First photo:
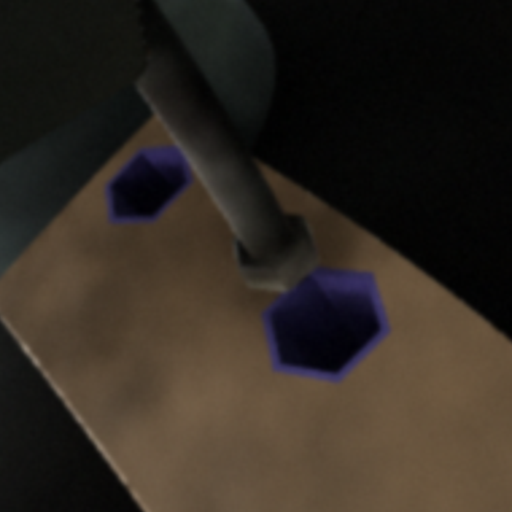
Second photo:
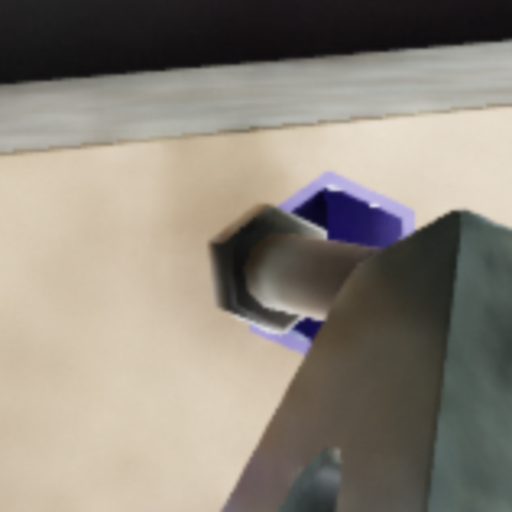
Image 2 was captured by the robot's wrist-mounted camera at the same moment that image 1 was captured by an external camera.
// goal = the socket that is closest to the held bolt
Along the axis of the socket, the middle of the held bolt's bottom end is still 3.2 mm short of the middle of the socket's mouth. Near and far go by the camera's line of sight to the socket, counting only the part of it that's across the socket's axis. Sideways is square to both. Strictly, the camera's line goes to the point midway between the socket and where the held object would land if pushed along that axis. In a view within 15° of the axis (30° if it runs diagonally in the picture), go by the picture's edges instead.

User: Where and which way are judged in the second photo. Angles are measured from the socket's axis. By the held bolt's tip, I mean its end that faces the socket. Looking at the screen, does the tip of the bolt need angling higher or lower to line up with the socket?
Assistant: Higher

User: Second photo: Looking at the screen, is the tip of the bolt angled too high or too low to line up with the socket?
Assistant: Too low

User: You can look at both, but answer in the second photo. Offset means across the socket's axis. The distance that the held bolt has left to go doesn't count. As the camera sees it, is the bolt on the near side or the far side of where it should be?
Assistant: the near side
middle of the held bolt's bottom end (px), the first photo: (283, 263)
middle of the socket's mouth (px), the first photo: (323, 321)
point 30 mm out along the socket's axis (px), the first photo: (169, 131)
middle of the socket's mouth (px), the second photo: (332, 269)
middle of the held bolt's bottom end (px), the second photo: (259, 266)
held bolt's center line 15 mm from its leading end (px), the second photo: (338, 282)
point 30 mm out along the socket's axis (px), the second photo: (502, 353)
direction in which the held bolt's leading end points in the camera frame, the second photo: [-0.39, -0.04, 0.92]
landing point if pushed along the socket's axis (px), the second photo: (245, 259)
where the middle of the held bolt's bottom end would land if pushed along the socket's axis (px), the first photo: (295, 279)
